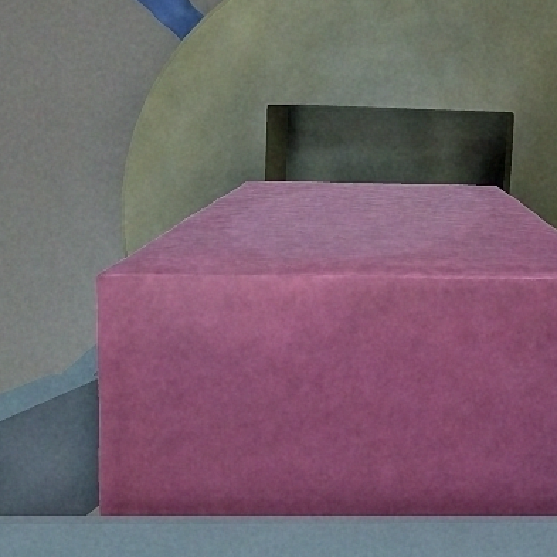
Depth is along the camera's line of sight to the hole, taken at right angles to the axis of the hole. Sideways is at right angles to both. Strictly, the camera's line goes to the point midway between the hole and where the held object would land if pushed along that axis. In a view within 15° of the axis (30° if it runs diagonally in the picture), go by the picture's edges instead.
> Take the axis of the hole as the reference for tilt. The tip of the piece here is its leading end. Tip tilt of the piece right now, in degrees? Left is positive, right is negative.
+8.6°

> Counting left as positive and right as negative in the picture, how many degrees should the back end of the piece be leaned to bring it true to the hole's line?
8.6°

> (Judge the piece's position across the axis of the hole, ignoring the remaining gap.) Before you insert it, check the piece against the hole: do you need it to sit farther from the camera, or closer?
Closer

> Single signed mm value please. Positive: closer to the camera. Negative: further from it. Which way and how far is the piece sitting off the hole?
-15.1

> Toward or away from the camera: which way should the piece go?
Toward the camera
